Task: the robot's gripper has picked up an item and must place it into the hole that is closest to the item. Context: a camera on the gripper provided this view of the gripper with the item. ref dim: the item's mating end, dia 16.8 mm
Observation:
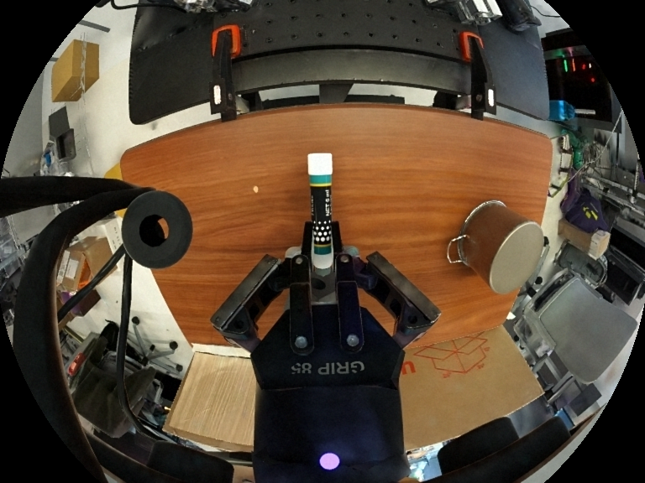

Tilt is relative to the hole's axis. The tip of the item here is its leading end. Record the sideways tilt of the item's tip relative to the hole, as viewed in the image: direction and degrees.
Right, 20°

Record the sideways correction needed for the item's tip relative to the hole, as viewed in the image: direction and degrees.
Left, 20°

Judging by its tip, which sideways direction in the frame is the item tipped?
Right

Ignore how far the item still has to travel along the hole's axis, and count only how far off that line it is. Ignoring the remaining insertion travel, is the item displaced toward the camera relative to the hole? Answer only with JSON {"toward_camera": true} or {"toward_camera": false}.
{"toward_camera": true}

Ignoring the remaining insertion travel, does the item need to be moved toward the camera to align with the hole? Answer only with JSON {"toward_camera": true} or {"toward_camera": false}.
{"toward_camera": false}

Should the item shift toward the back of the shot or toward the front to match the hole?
Toward the back
